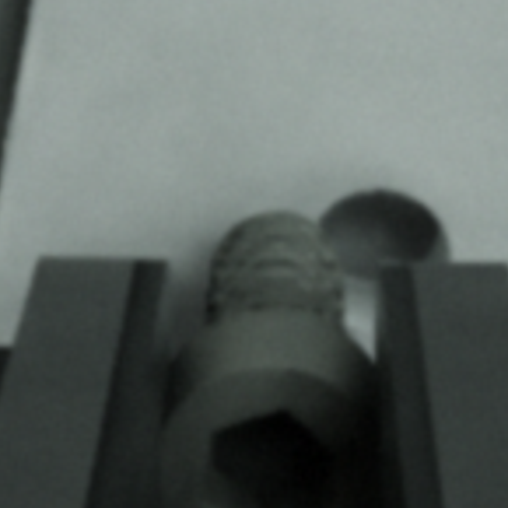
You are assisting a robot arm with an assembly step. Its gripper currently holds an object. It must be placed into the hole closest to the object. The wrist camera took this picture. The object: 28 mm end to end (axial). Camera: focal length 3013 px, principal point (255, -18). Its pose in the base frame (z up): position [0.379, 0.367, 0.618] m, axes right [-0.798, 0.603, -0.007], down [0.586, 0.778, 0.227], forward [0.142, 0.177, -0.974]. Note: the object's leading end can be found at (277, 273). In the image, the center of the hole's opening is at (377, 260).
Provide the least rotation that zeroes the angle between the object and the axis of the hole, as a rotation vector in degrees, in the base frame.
[2, -2, 0]
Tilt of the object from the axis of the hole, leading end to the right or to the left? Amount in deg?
Right, 1 deg
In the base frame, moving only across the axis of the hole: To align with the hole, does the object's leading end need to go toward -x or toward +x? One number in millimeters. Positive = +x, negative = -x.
-4.7
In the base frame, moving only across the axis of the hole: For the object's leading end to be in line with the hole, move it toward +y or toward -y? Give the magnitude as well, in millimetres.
+y, 3.8 mm
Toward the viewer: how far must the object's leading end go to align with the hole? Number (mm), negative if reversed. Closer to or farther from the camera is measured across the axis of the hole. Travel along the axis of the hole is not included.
-0.6
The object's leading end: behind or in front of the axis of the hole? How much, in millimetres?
In front, 0.6 mm
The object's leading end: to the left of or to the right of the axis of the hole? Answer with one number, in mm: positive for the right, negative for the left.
-6.0
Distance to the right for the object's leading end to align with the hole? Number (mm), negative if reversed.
6.0
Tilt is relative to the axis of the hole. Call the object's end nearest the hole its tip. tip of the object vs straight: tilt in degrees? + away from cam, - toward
-3°
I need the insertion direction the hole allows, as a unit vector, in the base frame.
[0.00, 0.00, -1.00]
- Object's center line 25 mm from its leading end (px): (271, 455)
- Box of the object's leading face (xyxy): [210, 211, 344, 335]
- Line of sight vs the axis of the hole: 18 deg
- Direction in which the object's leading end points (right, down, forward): [0.02, -0.28, 0.96]
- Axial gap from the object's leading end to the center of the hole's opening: 3.2 mm
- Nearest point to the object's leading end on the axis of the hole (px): (379, 277)
